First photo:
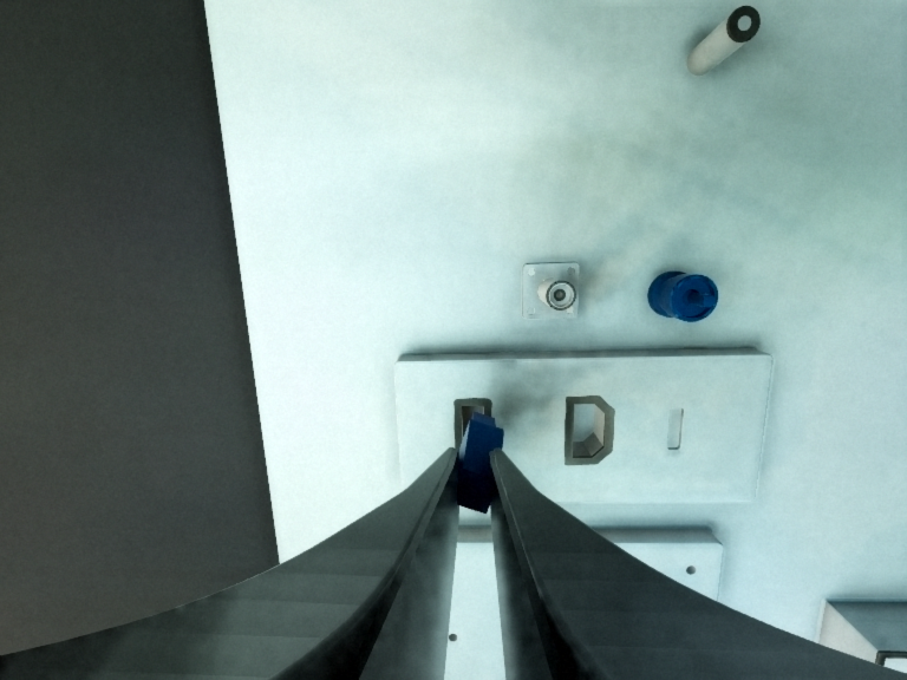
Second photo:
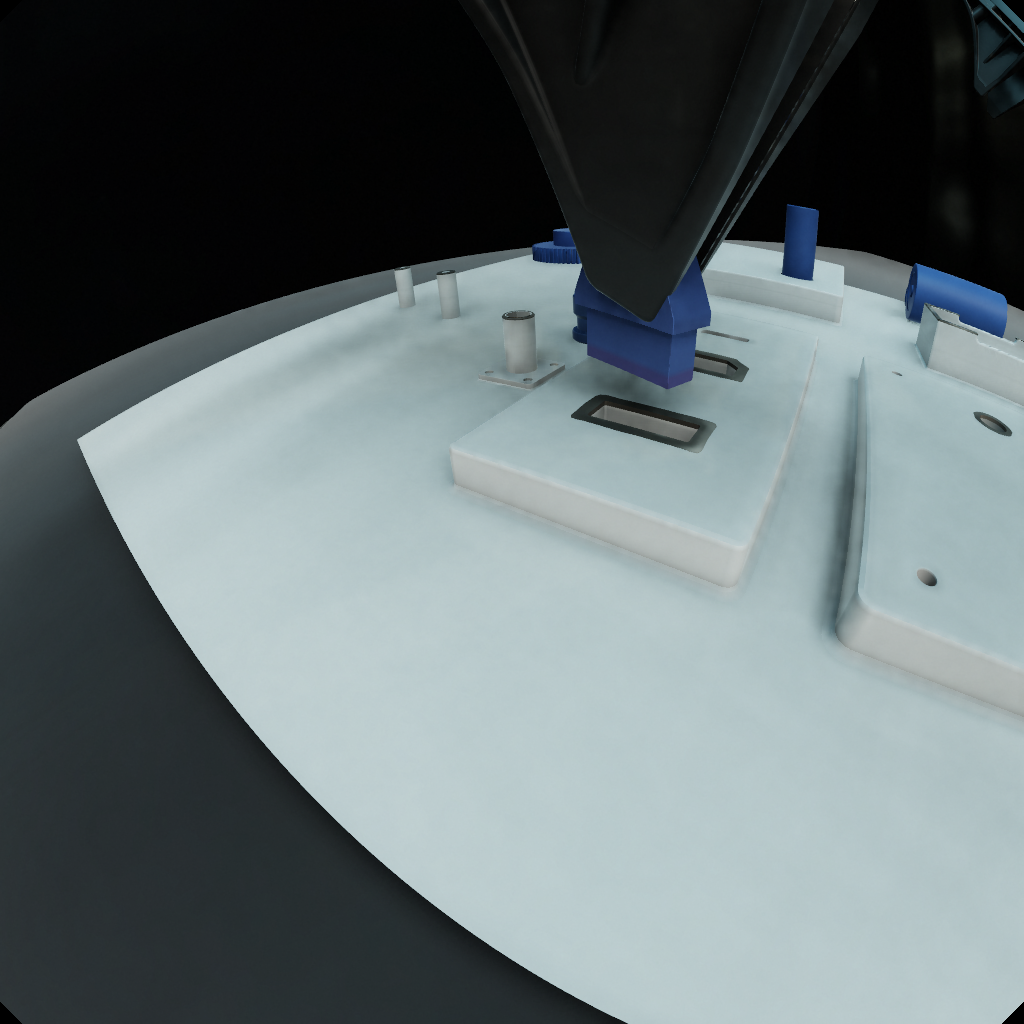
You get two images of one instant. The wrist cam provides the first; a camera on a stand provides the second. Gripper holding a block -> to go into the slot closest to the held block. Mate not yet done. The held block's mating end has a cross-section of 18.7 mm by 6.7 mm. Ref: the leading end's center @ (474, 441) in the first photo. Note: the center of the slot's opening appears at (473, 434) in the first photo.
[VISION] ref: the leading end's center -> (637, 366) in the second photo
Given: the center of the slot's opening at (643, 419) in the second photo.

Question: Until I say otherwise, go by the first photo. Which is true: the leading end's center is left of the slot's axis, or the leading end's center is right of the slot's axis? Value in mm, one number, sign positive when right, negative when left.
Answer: 0.5
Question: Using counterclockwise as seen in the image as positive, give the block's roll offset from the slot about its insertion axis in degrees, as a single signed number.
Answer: -18.7
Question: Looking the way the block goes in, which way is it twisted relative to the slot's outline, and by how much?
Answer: Clockwise, 18.7°
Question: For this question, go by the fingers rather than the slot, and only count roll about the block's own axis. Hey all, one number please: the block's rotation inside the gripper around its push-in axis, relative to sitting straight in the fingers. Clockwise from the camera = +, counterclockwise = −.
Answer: 18.7°
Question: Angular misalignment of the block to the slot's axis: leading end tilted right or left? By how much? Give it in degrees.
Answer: 0.8 degrees right
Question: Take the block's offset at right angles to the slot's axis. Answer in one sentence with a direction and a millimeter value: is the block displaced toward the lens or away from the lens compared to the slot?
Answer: It is displaced 1.9 mm toward the lens.
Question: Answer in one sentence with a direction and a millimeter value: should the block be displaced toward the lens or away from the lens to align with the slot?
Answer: It should be displaced 1.9 mm away from the lens.
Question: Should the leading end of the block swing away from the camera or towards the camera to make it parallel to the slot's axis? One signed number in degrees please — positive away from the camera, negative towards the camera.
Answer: 1.1
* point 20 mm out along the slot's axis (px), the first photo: (473, 465)
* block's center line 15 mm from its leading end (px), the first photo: (474, 468)
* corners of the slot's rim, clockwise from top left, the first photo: (461, 405), (484, 405), (485, 461), (462, 461)
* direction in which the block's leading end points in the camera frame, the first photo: [0.06, -0.22, 0.97]
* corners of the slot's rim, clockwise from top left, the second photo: (585, 415), (604, 400), (701, 425), (688, 443)
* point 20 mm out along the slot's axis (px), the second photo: (649, 309)
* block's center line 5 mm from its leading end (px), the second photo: (639, 339)
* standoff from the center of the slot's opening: 9.5 mm
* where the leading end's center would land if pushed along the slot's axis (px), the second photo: (635, 416)
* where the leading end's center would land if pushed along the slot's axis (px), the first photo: (474, 428)
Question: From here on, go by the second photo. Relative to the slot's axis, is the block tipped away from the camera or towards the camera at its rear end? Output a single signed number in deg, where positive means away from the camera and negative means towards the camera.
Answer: -1.2
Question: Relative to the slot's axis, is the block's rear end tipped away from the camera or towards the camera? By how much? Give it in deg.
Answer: 1.2 degrees towards
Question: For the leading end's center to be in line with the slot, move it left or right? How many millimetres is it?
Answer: 1.6 mm right
